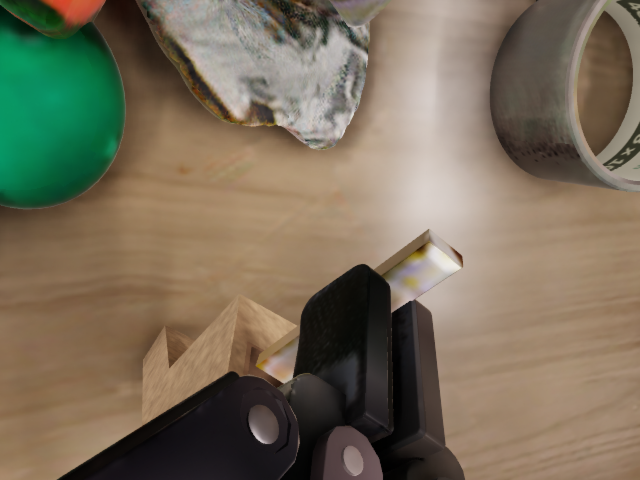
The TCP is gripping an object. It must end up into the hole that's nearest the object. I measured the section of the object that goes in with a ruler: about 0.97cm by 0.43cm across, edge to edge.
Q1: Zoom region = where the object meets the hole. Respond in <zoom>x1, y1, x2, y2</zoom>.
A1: <zoom>200, 310, 330, 440</zoom>
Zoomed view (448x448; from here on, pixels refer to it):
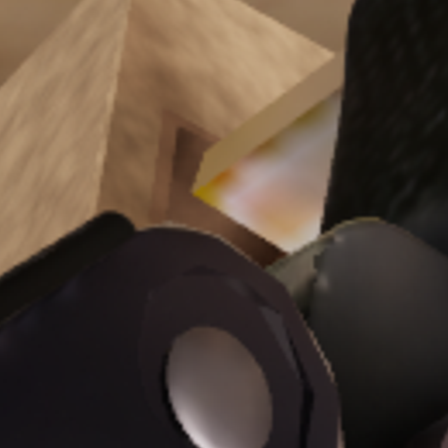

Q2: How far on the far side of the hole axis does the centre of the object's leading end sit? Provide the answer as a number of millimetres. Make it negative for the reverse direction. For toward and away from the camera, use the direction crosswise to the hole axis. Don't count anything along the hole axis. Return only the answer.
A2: -4.6

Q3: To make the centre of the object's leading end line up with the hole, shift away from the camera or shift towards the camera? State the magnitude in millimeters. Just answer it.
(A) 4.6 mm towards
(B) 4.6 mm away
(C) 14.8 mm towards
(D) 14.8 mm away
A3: B

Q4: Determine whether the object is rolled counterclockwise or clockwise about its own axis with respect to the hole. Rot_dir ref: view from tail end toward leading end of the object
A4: clockwise

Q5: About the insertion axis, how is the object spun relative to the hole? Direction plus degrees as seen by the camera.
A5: CW 9°

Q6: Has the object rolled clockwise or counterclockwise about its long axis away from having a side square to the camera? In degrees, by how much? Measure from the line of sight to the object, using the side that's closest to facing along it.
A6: counterclockwise, 28 deg

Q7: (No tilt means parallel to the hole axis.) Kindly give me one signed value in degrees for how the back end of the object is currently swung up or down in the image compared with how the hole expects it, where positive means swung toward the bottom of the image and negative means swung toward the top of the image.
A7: +5°
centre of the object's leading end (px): [246, 208]
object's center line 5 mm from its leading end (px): [288, 178]
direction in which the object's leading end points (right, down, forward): [-0.65, 0.56, 0.51]
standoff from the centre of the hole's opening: 3.7 mm
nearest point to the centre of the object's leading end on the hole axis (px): [281, 189]
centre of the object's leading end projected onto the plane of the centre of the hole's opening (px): [217, 234]
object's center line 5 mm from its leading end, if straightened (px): [286, 171]
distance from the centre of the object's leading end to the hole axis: 4.6 mm
